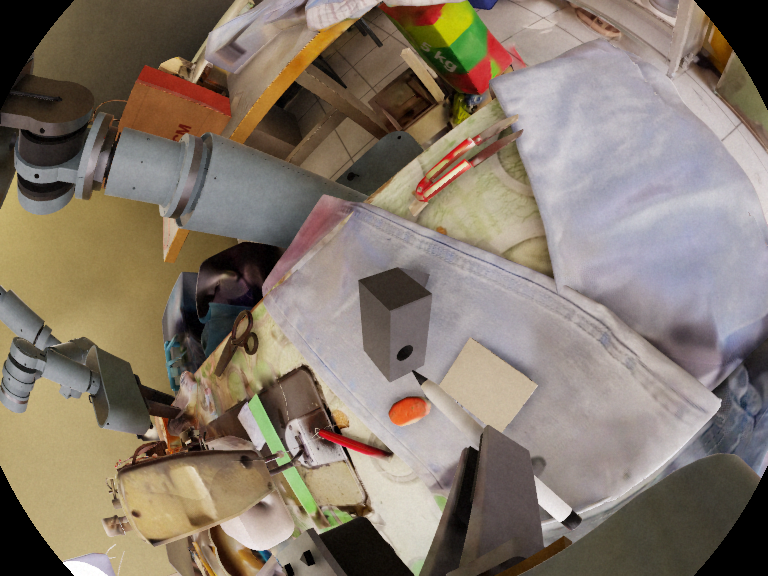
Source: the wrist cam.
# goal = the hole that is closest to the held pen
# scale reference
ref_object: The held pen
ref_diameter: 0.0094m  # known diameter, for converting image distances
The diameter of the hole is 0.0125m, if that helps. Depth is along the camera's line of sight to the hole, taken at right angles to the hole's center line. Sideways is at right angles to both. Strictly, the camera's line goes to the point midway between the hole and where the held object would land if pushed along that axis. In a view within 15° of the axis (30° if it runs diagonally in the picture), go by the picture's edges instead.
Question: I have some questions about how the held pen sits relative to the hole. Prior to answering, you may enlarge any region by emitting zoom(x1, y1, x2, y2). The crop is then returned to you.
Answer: zoom(370, 310, 470, 410)
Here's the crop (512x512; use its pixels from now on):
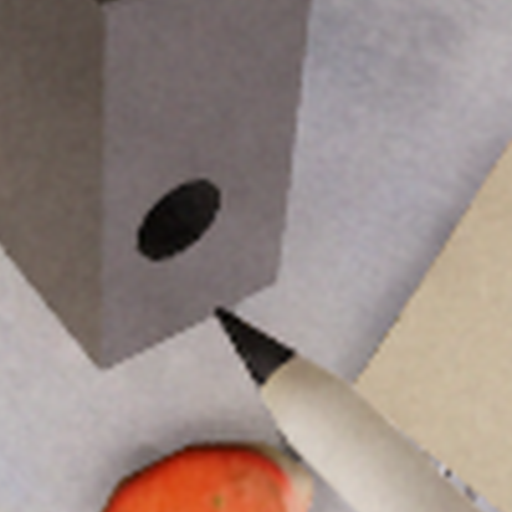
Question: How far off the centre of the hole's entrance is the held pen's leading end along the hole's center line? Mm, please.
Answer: 13 mm
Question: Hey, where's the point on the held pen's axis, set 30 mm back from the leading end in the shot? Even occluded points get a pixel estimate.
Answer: (390, 482)
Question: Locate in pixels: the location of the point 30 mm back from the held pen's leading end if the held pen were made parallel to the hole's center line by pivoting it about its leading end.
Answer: (375, 480)
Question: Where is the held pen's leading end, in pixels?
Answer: (214, 307)
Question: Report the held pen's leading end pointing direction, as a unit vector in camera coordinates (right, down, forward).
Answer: [-0.61, -0.54, 0.58]
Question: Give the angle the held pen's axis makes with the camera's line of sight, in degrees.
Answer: 70 deg
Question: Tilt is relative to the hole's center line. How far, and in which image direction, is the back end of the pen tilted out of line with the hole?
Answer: 2° to the right
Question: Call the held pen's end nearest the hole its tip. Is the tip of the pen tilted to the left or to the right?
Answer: The tip is tilted to the left.
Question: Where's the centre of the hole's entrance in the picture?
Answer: (178, 220)
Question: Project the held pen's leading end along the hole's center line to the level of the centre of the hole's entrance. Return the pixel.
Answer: (154, 240)
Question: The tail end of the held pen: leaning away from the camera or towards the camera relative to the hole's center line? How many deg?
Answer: Away, 9 deg
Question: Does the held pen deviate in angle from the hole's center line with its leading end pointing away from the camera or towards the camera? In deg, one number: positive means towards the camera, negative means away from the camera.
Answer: 9
